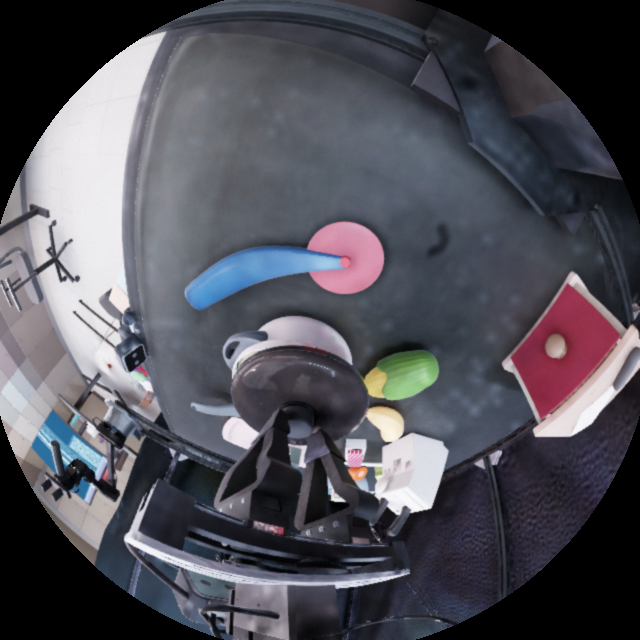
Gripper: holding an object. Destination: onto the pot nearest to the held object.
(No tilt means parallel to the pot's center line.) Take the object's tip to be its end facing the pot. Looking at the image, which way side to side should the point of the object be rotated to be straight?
Right

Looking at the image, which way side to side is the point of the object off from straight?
Left

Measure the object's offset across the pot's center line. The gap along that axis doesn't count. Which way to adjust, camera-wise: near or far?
Far.

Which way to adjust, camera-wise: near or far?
Far.

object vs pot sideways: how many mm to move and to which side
8 mm, left

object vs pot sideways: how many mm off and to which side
8 mm, right

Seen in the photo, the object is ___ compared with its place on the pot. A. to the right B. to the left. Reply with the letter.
A

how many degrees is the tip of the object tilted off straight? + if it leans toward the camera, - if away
-10.5°

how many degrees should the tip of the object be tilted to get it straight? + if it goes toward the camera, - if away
+10.5°

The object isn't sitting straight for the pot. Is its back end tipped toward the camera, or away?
Toward
